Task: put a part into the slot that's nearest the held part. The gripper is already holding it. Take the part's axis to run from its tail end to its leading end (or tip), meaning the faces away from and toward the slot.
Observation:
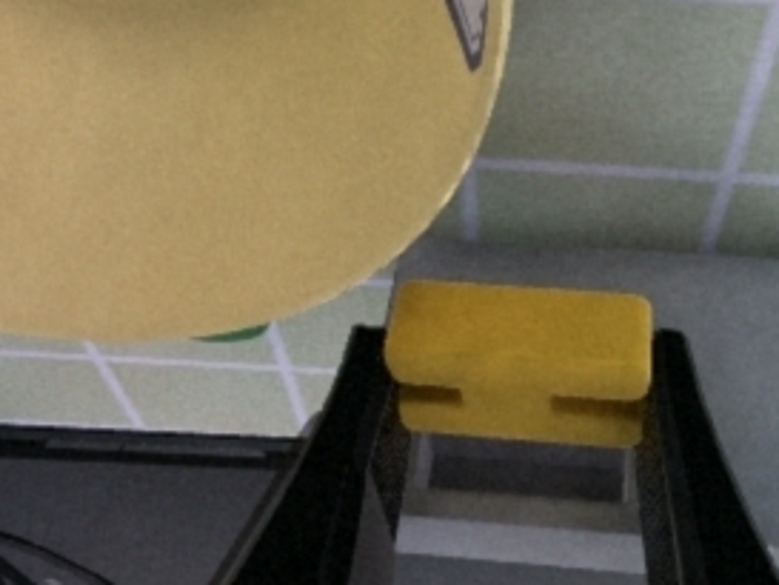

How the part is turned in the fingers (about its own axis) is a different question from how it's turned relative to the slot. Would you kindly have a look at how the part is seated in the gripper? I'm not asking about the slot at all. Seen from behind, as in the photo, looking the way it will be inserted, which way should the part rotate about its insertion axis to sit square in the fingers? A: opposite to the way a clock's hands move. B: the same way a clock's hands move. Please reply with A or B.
A
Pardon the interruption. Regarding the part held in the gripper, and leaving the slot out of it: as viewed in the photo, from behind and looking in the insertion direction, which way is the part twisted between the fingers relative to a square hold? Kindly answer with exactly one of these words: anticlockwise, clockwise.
clockwise
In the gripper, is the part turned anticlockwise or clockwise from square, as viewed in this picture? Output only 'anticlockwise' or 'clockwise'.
clockwise
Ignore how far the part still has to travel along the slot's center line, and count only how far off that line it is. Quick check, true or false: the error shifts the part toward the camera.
True
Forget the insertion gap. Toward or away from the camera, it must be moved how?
Away from the camera
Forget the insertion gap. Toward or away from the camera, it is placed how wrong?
Too much toward the camera
